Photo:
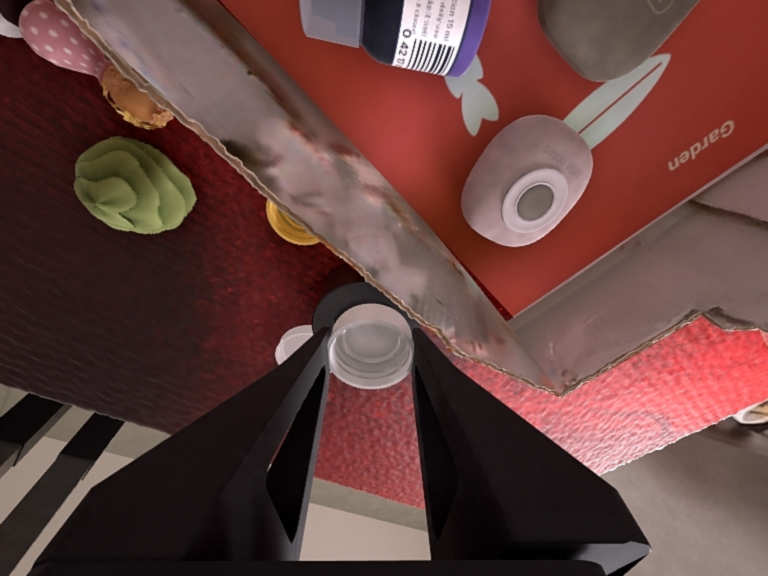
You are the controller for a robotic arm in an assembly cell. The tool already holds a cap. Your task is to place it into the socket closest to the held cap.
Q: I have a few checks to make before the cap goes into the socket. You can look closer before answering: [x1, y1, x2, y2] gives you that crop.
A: [230, 160, 490, 420]
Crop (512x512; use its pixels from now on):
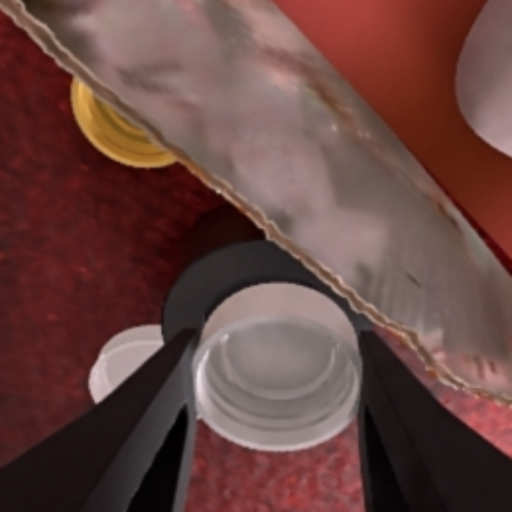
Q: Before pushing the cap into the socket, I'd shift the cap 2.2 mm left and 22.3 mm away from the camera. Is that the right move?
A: No. Tilt the cap's back end 4 degrees right and 5 degrees away from the camera, pivoting on its leading end. Then make that move, and push it straight in.
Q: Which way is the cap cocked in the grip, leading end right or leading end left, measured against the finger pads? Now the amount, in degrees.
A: 0 degrees
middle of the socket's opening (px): (269, 329)
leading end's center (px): (279, 345)
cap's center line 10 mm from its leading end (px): (278, 375)
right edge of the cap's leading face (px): (355, 342)
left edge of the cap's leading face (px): (203, 347)
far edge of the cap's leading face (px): (282, 402)
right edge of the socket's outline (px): (336, 324)
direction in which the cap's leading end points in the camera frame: [-0.01, -0.46, 0.89]
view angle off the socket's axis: 40 degrees
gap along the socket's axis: 31.7 mm
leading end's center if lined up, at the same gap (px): (274, 415)
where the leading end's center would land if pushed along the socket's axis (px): (273, 264)
